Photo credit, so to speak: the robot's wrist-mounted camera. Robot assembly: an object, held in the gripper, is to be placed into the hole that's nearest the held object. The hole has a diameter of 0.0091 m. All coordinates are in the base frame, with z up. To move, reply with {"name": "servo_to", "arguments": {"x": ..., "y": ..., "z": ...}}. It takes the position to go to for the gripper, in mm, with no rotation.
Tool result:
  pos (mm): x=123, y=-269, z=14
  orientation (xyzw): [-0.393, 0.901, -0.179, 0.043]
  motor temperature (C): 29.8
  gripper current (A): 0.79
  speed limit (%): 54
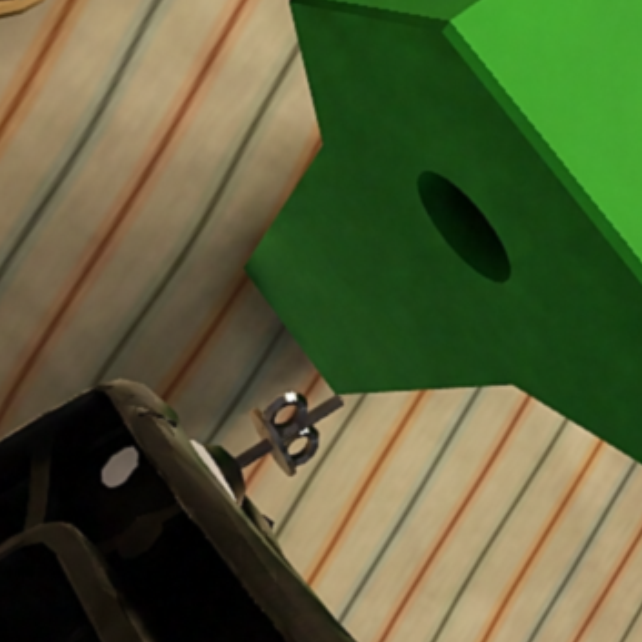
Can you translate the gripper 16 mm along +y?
{"name": "servo_to", "arguments": {"x": 123, "y": -253, "z": 14}}
